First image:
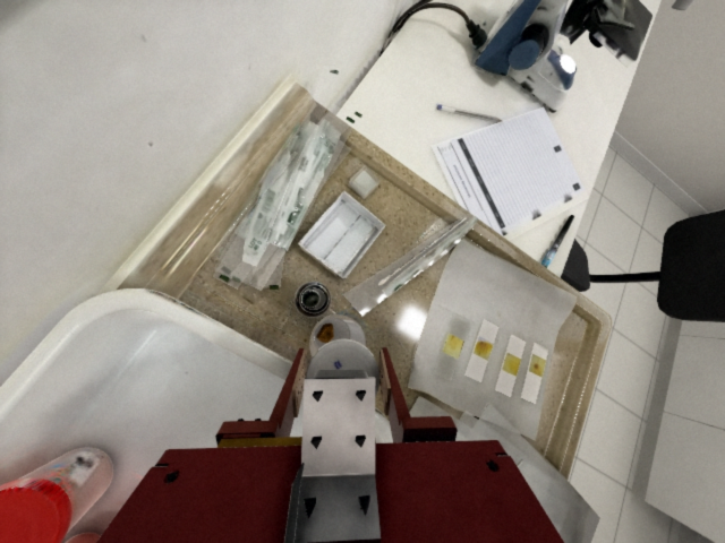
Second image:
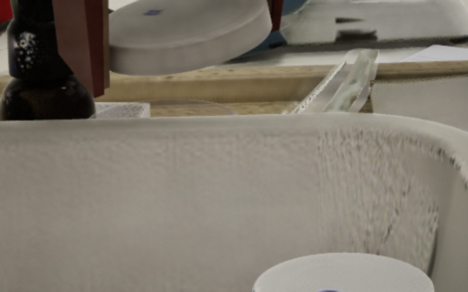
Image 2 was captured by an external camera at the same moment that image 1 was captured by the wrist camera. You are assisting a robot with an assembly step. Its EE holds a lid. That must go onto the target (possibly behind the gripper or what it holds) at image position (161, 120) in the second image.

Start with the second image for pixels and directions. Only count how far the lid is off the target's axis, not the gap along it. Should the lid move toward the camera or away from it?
away

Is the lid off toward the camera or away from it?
toward

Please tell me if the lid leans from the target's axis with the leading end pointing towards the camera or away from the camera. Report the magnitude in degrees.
Away, 5°

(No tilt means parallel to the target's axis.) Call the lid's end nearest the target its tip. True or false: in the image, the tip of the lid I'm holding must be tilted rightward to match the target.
False

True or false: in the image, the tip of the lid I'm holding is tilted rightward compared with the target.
True
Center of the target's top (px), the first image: x=338, y=343
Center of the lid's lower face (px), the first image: x=343, y=375
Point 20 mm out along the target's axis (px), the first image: x=341, y=347
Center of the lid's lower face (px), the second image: x=184, y=41
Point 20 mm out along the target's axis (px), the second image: x=158, y=60
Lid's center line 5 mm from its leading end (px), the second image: x=181, y=26
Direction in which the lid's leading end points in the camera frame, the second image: [0.18, 0.90, 0.39]
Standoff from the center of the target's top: 29.8 mm
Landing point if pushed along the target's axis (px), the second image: x=188, y=134
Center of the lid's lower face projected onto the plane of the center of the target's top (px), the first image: x=337, y=365

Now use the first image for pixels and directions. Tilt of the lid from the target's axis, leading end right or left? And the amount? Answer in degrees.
Right, 10°

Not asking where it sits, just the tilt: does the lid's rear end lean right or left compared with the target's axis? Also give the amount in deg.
Left, 10°

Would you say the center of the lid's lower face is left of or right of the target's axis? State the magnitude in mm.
Left, 0.2 mm
